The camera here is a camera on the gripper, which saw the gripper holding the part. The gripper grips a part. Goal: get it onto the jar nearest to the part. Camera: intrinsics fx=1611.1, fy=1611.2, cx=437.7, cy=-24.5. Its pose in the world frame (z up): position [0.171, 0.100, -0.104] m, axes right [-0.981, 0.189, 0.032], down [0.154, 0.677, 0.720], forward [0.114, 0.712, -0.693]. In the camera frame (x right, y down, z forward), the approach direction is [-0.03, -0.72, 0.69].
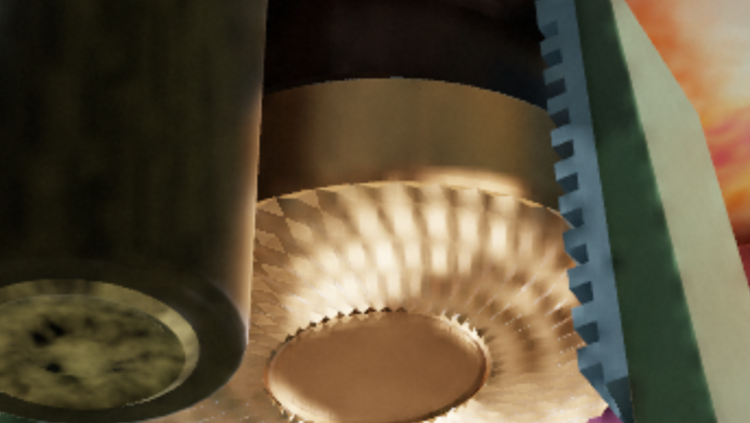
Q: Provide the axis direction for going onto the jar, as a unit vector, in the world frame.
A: [0.00, 0.00, -1.00]
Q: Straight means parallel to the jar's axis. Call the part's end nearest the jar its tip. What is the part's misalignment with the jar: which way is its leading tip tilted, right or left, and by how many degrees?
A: Left, 2.6 degrees
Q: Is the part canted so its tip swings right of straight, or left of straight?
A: Left
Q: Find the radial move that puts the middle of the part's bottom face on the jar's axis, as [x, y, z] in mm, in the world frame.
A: [0.2, 0.2, 0.0]
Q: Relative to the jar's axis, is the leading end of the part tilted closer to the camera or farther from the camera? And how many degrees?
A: 1.2 deg farther
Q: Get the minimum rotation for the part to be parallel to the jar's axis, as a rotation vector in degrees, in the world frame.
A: [-1, 3, 0]
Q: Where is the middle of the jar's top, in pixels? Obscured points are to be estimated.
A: (369, 217)
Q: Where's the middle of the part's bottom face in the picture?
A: (370, 254)
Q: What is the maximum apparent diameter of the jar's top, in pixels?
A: 451
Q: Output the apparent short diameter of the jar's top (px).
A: 264
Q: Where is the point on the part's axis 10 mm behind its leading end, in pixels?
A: (375, 338)
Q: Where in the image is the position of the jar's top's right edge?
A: (593, 215)
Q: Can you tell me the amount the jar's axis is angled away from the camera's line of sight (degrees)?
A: 54.6
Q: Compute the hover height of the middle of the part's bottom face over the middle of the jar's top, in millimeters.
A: 4.7
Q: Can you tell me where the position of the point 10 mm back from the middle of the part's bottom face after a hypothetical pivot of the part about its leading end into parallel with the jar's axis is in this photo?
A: (371, 340)
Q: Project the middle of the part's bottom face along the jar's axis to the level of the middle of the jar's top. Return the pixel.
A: (370, 215)
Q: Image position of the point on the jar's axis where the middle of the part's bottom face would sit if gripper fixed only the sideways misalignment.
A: (369, 255)
